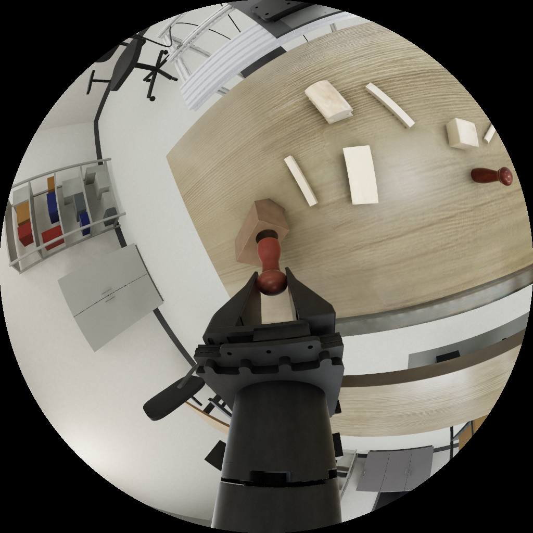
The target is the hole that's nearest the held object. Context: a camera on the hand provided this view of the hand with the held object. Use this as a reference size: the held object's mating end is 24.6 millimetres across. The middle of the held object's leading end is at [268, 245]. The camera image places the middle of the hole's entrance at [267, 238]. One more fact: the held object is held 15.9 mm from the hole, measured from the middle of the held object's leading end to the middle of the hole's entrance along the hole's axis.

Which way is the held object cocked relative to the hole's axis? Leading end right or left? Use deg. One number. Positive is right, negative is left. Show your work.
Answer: Leading end at [268, 245]
50 mm back along its center line: [272, 285]
If it were straight, that would be at [278, 284]
The difference has a component of 5.9 px left
At about 1.15 px/mm, that's 5.9 / 1.15 = 5.1 mm
Its tail end leans asin(5.1 / 50) = 6° that way, so its leading end points right
Answer: 6
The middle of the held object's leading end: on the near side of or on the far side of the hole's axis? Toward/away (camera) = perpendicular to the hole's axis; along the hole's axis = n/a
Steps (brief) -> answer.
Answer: Leading end at [268, 245], hole at [267, 238]
Gap along the axis ≈ 15.9 mm
Pushed straight in, it lands at [266, 235]
Its miss has a component of 2.5 px to the near side
Scale that way ≈ 0.67 px/mm
Offset = 2.5 / 0.67 = 3.7 mm
Answer: near side
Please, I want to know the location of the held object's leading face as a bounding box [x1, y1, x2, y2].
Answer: [257, 236, 280, 253]
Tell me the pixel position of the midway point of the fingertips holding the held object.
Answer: [273, 274]
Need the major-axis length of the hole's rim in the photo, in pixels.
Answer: 23
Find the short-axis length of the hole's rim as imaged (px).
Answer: 17
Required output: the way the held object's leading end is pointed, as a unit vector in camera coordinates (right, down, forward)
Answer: [-0.06, -0.77, 0.63]
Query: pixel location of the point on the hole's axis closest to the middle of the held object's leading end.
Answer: [269, 247]
